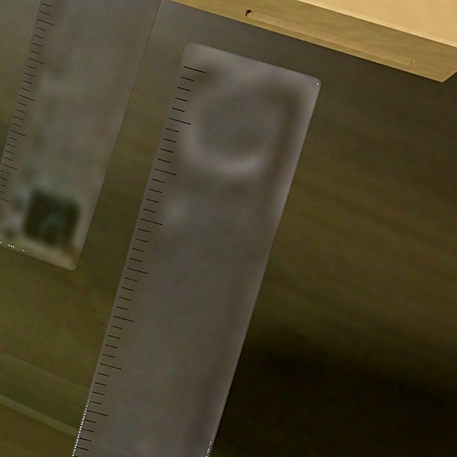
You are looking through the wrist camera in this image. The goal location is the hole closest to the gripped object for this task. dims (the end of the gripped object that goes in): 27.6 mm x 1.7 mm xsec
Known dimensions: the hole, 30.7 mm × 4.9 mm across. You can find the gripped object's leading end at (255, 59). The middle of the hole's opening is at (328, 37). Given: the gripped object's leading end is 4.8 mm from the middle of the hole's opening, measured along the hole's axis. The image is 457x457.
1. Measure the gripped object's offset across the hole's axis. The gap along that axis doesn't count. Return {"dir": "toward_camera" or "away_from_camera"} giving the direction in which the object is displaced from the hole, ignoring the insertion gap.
{"dir": "away_from_camera"}
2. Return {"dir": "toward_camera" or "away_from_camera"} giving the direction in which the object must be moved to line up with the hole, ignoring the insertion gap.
{"dir": "toward_camera"}
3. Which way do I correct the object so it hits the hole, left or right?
right
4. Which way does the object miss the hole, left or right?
left
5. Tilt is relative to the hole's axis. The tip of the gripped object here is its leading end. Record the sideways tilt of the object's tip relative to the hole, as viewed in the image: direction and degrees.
Left, 4°
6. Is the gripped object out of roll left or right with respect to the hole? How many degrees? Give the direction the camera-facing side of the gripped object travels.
right, 11 degrees
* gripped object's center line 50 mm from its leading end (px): (182, 308)
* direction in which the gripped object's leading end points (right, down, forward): [0.26, -0.95, -0.15]
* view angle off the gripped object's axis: 78 degrees
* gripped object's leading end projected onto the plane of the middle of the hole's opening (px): (264, 35)
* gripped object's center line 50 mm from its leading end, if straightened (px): (167, 303)
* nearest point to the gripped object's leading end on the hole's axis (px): (318, 64)
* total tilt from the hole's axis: 4 degrees
